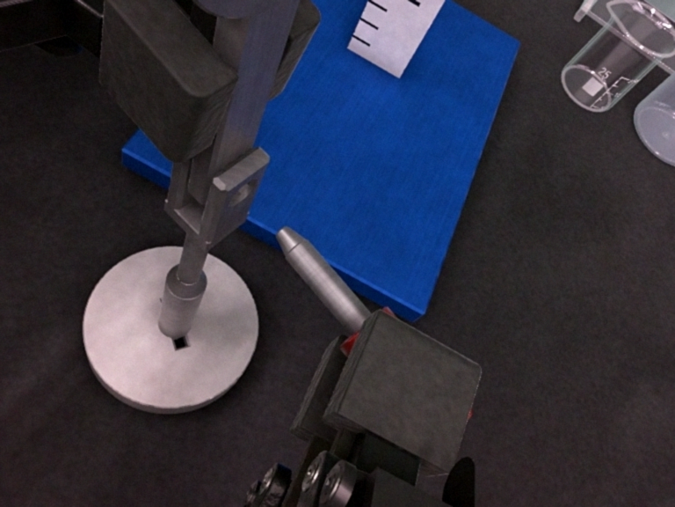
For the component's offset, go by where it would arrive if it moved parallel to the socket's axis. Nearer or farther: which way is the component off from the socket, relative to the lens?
Nearer
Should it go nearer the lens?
No
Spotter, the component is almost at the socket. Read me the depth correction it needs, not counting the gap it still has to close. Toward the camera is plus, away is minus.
-6.7 mm
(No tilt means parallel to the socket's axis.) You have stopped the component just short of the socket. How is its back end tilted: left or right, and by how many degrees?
Left, 3.7°
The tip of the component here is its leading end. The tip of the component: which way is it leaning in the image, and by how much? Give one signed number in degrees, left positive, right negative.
-3.7°
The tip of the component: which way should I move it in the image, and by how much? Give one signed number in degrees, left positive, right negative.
3.7°
